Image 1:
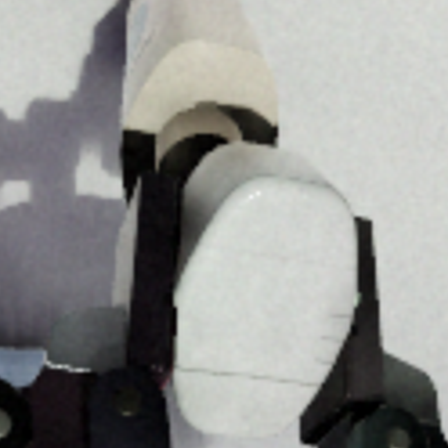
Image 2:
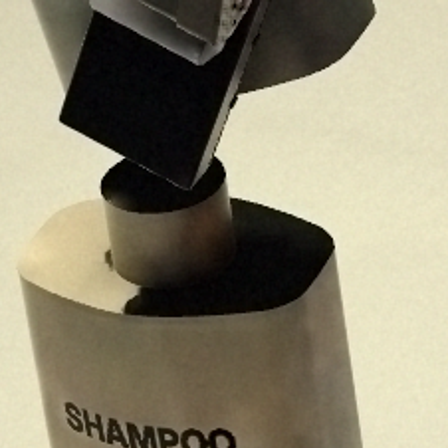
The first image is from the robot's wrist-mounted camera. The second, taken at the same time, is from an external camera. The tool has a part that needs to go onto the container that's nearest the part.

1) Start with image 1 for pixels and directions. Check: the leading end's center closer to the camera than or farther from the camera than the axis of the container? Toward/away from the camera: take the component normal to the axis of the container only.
Farther
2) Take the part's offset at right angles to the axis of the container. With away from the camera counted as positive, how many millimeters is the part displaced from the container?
10 mm
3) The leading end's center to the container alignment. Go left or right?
Left
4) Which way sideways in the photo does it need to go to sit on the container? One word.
left
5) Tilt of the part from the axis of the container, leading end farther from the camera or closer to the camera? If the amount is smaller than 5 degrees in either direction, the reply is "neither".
Farther
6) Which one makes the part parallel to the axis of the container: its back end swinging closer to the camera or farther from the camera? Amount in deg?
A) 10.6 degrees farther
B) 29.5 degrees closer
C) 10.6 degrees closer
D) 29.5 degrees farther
A
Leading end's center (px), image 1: (240, 266)
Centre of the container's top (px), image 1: (203, 175)
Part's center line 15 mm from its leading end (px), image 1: (255, 299)
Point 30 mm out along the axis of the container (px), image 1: (216, 259)
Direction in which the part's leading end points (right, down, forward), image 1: [-0.14, -0.40, 0.90]
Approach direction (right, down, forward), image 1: [-0.09, -0.58, 0.81]
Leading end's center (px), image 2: (218, 50)
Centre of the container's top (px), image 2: (162, 179)
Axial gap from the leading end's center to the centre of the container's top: 1.8 cm
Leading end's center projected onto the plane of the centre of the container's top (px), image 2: (234, 157)
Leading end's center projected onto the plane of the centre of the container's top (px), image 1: (230, 217)
